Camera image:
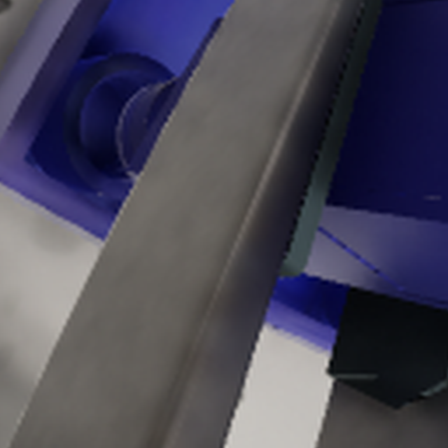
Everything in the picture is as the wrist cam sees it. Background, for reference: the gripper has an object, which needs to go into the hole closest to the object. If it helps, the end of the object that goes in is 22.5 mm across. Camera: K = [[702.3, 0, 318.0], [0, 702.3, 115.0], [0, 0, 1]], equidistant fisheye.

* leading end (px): (160, 136)
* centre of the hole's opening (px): (130, 126)
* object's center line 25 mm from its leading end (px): (232, 141)
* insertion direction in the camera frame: [-0.68, 0.00, 0.74]
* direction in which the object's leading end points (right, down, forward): [-0.67, -0.01, 0.74]
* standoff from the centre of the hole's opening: 1.82 cm
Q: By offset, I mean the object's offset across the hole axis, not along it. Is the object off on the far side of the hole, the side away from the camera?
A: No
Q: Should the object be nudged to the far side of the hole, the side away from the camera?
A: Yes
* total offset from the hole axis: 0.32 cm
